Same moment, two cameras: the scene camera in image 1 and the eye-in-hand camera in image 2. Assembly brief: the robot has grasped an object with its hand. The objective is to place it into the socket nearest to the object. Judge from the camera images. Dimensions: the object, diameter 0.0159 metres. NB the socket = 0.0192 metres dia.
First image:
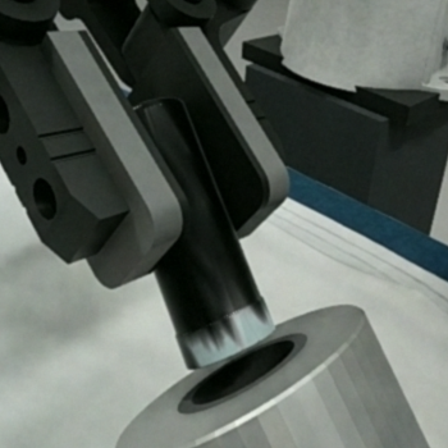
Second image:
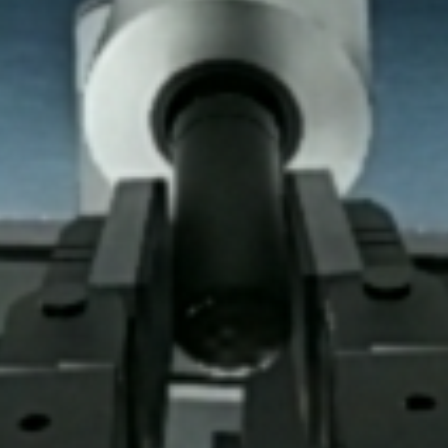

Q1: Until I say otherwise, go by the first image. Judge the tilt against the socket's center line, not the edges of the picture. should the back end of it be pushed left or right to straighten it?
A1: left

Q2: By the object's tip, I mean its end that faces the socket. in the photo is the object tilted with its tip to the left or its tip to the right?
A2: left

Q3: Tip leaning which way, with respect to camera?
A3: Toward the camera.
